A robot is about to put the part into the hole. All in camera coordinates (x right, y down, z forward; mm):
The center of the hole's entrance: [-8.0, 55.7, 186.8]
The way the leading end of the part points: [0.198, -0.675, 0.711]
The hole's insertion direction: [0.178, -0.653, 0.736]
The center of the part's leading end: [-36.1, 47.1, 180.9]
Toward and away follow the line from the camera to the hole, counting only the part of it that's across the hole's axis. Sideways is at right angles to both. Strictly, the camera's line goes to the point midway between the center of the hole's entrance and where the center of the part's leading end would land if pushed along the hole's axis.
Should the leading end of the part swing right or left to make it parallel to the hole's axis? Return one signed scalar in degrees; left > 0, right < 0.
1

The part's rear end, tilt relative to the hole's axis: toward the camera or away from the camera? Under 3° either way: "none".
none

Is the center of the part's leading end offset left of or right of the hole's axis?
Left

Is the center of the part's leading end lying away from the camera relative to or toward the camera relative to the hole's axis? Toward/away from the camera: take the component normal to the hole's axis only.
Toward
